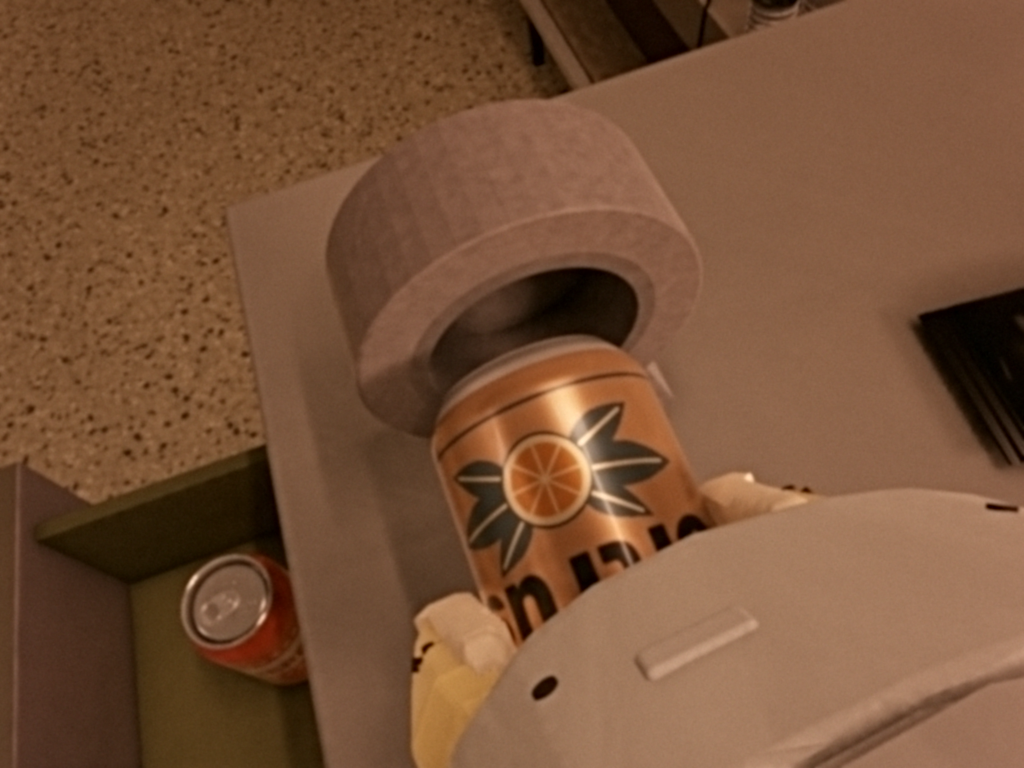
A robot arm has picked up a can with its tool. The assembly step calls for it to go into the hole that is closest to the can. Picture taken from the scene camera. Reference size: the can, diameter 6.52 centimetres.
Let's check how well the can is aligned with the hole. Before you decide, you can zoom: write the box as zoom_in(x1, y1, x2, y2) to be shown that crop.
zoom_in(280, 170, 800, 690)
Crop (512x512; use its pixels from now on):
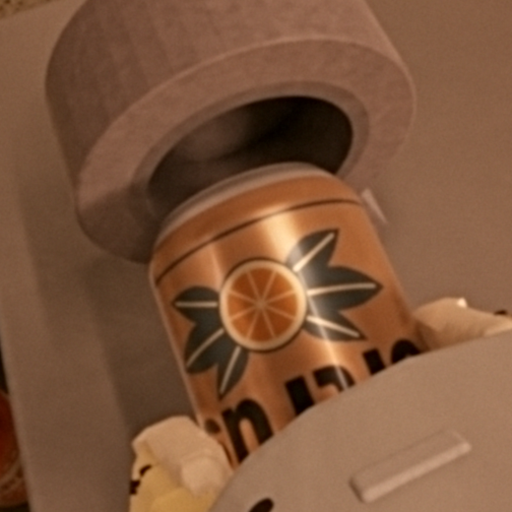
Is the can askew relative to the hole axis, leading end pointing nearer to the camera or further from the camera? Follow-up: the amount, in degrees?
Nearer, 10 degrees
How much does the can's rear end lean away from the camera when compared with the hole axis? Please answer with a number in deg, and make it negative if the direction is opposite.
10
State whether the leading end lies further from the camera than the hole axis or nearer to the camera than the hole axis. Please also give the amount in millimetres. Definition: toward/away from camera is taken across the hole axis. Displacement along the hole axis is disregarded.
Further, 1 mm
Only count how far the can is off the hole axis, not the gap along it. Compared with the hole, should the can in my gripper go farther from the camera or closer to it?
It should go closer to the camera.
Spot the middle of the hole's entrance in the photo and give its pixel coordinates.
[251, 172]
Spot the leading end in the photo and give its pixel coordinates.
[241, 207]
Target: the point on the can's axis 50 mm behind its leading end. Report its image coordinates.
[305, 366]
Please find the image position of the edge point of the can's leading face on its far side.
[253, 232]
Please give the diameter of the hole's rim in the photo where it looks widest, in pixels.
220 px
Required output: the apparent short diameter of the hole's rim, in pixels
117 px
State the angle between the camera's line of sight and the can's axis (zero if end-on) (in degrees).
70 degrees
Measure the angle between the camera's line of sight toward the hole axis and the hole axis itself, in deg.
58 degrees
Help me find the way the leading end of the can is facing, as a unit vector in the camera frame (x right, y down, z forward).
[-0.35, -0.87, 0.34]
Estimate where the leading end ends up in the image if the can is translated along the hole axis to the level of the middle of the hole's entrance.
[231, 183]
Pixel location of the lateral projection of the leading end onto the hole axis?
[262, 196]
